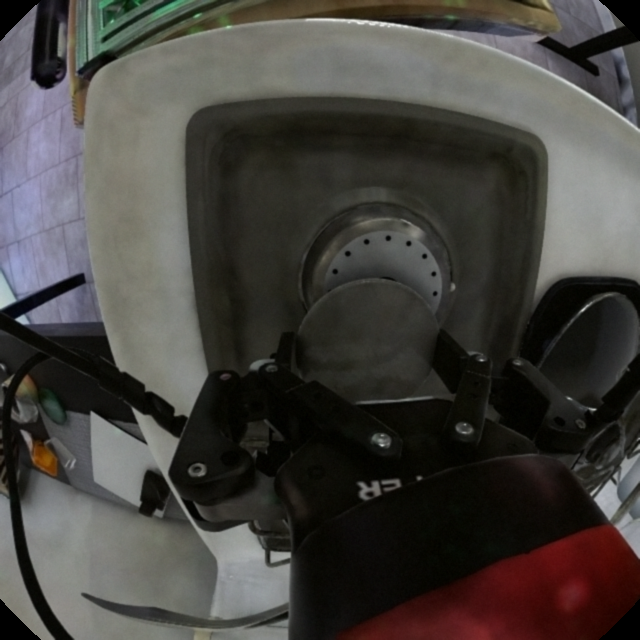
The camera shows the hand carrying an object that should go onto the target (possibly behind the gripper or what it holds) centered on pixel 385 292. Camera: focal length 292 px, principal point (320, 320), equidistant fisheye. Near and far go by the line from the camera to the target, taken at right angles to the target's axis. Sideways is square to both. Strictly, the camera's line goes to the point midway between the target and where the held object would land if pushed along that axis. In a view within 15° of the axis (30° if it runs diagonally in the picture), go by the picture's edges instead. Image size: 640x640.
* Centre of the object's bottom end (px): (369, 350)
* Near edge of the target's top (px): (358, 236)
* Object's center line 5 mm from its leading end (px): (371, 354)
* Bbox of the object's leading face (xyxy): [295, 278, 437, 408]
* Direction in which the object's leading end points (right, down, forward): [-0.04, -0.36, 0.93]
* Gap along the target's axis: 9 mm
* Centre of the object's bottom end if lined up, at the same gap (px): (388, 297)
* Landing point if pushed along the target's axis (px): (367, 343)
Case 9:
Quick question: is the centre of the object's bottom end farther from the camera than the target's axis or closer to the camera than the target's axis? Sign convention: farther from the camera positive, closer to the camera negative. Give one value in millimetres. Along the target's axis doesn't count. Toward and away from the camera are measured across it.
23
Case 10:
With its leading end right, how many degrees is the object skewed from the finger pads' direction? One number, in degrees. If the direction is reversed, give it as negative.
0
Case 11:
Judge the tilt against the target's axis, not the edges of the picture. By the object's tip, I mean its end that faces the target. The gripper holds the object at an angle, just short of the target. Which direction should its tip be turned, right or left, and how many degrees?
Right, 2 degrees
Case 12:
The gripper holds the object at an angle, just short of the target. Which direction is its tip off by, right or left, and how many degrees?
Left, 2 degrees
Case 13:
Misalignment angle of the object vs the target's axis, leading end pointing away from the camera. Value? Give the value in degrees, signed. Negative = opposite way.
0
